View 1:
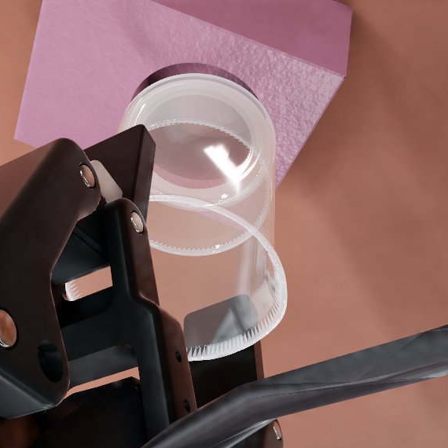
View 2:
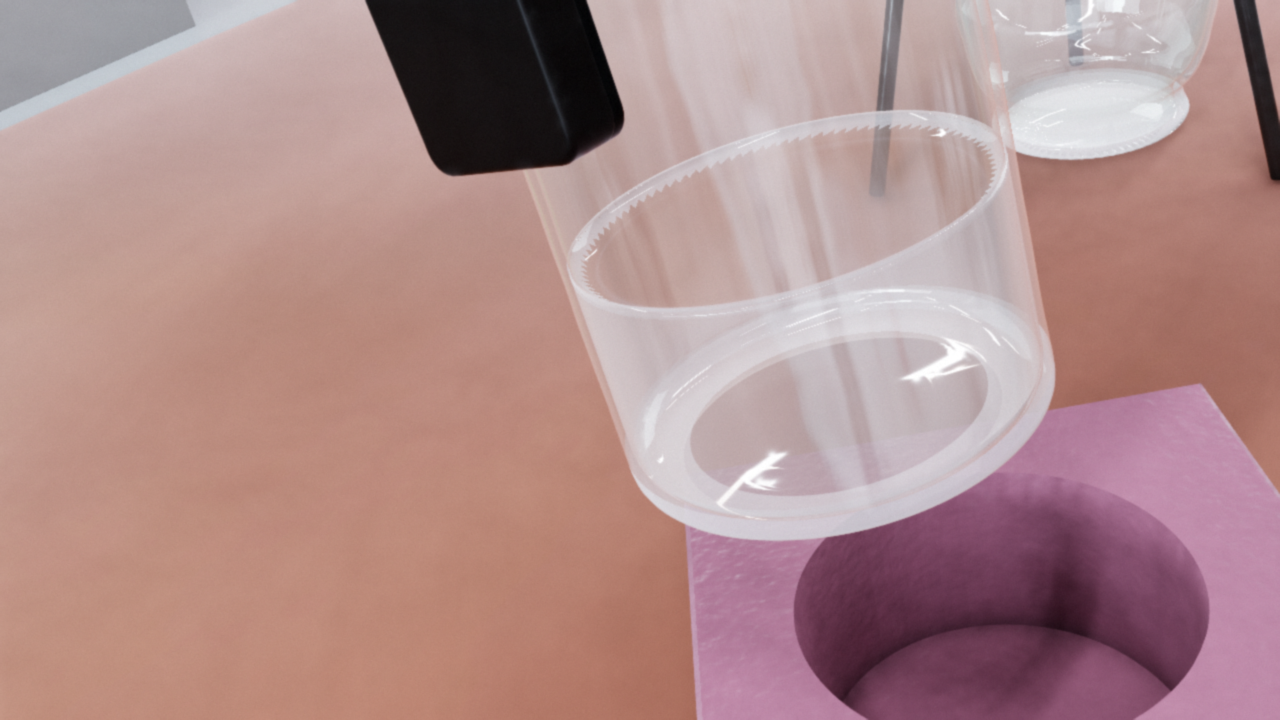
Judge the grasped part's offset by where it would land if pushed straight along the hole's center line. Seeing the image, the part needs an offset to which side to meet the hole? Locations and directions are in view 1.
The left
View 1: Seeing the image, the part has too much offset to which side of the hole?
The right
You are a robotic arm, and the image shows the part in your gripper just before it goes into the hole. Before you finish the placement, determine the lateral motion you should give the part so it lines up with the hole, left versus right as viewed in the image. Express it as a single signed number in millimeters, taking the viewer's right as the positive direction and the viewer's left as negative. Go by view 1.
-2.0 mm
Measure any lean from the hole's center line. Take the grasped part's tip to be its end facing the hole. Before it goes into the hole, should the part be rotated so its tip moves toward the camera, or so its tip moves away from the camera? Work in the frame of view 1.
It should be rotated so its tip moves toward the camera.
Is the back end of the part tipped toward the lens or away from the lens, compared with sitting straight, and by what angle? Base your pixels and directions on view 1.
Toward the lens, 5°
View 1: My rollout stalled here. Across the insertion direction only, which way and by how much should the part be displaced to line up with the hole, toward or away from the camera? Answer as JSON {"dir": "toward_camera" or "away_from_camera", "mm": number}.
{"dir": "away_from_camera", "mm": 16.3}
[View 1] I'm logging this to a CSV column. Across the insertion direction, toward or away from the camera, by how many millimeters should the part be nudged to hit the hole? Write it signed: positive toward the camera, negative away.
-16.3
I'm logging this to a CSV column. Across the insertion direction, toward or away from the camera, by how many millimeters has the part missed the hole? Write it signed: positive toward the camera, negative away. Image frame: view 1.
16.3
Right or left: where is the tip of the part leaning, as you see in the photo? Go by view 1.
left
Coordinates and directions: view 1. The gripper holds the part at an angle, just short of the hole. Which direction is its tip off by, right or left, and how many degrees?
Left, 5 degrees
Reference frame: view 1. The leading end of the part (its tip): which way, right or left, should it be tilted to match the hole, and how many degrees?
Right, 5°
